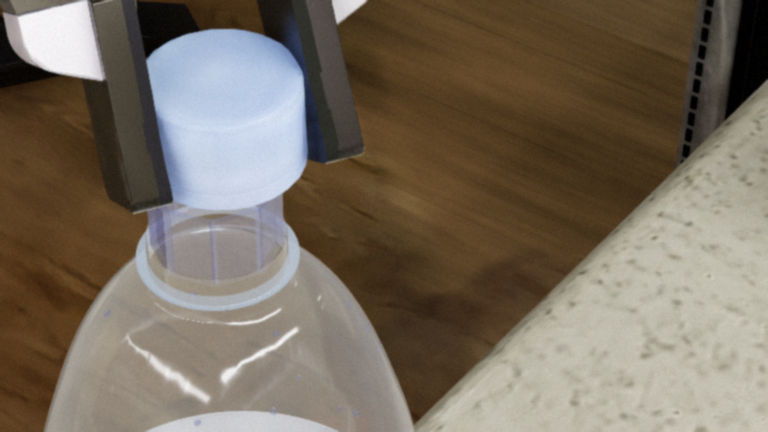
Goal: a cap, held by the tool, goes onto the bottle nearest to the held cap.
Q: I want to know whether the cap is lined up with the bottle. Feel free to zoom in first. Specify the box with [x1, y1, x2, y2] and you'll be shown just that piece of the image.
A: [80, 50, 380, 350]
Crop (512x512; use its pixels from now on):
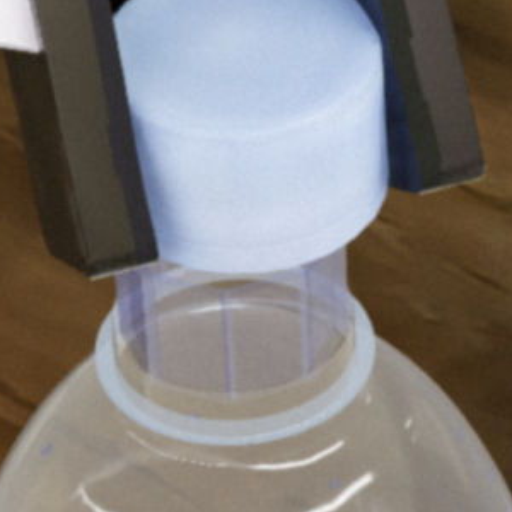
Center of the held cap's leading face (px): (247, 182)
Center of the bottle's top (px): (228, 224)
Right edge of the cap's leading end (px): (388, 173)
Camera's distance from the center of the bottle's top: 36.4 cm
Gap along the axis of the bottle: 3.9 mm
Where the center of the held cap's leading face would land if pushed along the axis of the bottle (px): (248, 210)

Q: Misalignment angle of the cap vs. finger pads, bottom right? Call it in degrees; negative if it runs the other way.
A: 0.6

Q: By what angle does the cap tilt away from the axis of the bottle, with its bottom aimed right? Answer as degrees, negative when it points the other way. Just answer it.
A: 0.5

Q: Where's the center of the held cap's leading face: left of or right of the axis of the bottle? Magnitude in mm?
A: Right, 2.3 mm

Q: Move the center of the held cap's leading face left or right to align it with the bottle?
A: Left

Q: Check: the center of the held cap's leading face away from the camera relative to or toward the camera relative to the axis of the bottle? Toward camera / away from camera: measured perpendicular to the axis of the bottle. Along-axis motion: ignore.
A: Away

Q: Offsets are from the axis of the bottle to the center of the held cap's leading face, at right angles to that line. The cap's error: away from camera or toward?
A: Away from the camera.
